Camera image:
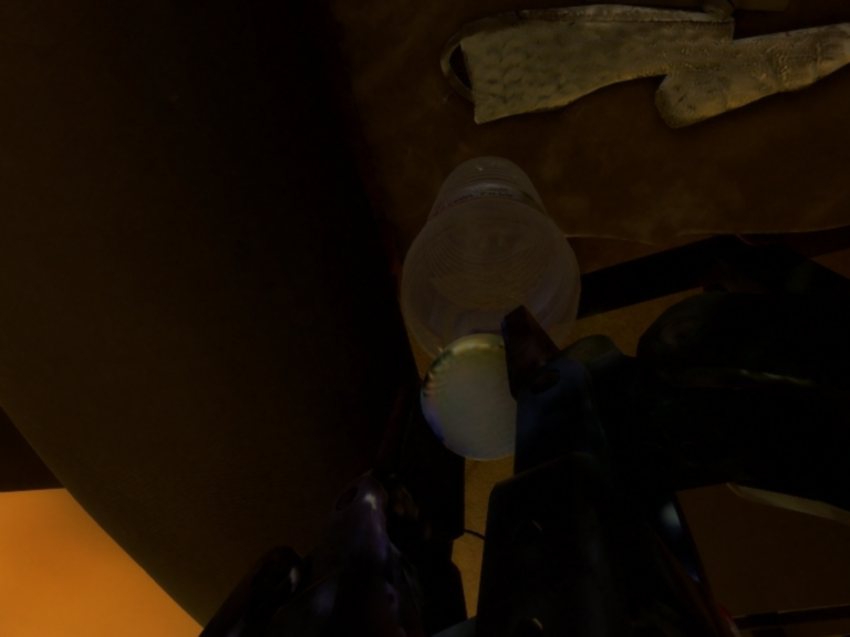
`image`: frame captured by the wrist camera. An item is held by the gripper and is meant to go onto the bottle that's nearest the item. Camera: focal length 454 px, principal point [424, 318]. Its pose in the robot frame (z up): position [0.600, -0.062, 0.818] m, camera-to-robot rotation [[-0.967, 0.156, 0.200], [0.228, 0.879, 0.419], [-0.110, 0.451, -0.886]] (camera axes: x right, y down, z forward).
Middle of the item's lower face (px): [485, 390]
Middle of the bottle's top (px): [490, 357]
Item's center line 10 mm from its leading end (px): [479, 403]
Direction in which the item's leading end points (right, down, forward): [0.26, -0.15, 0.95]
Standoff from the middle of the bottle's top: 15 mm
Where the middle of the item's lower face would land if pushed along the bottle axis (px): [484, 358]

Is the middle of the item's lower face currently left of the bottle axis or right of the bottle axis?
Left

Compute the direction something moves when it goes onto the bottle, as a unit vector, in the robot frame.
[0.00, 0.00, -1.00]

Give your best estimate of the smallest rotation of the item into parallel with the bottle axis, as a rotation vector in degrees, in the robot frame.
[-19, -5, 0]

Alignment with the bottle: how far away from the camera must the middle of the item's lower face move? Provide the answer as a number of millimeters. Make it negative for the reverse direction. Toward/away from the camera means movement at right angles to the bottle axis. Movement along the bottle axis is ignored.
0

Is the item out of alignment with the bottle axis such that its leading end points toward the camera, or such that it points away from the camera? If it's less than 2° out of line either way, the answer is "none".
Away

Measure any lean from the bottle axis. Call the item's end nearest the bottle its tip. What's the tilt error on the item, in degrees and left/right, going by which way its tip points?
8° right

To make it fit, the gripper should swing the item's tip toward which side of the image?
Left
